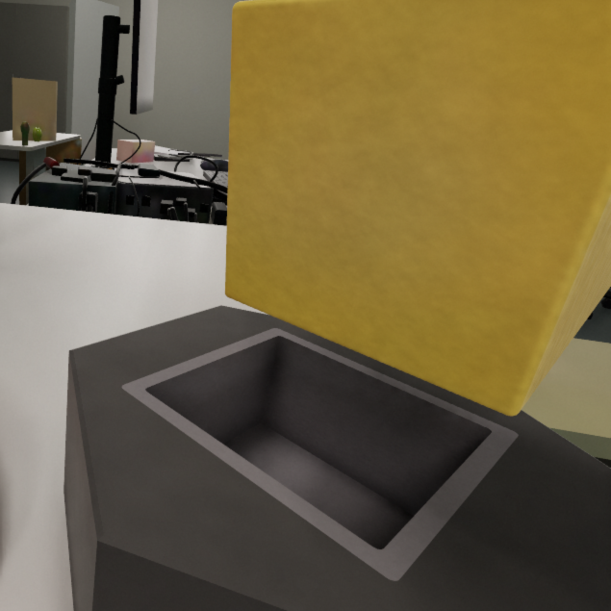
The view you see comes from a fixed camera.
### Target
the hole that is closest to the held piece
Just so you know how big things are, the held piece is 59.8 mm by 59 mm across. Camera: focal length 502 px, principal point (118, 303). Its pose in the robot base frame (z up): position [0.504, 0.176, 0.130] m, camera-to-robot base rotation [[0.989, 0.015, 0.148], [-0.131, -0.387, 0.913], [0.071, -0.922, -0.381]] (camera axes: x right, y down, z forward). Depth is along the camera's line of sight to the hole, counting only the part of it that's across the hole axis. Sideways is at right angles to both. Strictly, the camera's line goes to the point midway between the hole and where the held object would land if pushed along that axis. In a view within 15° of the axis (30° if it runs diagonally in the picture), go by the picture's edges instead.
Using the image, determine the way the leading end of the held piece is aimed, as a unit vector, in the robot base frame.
[0.17, 0.11, -0.98]
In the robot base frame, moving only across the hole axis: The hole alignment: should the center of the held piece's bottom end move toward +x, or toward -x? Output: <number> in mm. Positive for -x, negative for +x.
11.6
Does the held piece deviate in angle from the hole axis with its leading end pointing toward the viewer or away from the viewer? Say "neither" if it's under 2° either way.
away
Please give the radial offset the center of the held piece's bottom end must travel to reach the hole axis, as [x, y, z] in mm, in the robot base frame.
[-11.6, 6.1, 0.0]
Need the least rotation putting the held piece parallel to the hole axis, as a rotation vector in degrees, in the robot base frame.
[-6, 10, 0]
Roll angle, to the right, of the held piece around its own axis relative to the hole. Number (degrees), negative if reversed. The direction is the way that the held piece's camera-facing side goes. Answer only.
0
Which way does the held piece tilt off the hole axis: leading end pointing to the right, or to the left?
right
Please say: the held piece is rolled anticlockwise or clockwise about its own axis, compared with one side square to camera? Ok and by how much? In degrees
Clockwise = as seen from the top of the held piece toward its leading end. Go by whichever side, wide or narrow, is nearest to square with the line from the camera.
clockwise, 19°
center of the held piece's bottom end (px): (407, 293)
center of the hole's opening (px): (314, 409)
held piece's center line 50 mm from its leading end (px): (463, 53)
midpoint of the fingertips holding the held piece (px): (428, 182)
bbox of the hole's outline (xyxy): [143, 335, 493, 552]
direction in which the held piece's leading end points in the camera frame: [0.08, 0.86, 0.50]
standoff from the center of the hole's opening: 36.0 mm
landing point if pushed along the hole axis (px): (367, 422)
